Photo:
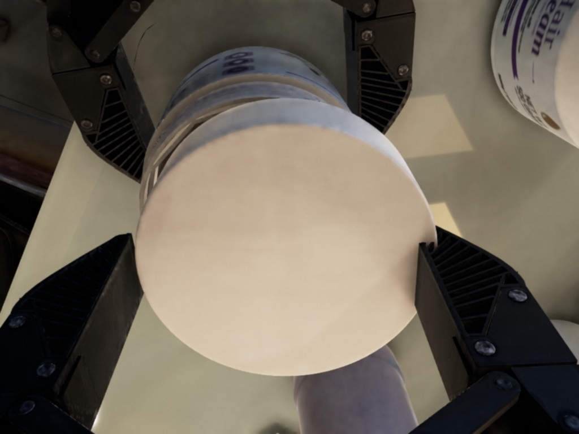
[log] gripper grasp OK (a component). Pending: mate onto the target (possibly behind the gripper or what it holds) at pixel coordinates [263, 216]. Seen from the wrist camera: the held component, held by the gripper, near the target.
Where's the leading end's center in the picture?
[286, 229]
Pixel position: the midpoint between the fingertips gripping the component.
[286, 221]
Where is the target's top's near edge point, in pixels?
[248, 96]
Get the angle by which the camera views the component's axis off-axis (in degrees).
30°
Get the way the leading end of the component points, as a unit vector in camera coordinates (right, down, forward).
[-0.01, -0.48, 0.88]
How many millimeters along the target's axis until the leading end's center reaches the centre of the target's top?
8.4 mm
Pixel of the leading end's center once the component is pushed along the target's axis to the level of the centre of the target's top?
[284, 218]
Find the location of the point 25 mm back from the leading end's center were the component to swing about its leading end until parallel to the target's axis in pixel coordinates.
[291, 265]
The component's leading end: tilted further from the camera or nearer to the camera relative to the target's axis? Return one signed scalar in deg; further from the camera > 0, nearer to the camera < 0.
0
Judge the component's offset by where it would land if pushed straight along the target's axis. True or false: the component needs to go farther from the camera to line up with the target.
False
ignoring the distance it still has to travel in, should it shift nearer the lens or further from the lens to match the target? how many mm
nearer the lens, 2.2 mm
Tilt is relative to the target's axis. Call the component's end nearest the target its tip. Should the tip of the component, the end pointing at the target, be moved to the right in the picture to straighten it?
No
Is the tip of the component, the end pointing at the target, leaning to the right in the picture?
Yes
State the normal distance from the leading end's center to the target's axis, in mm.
8.7 mm
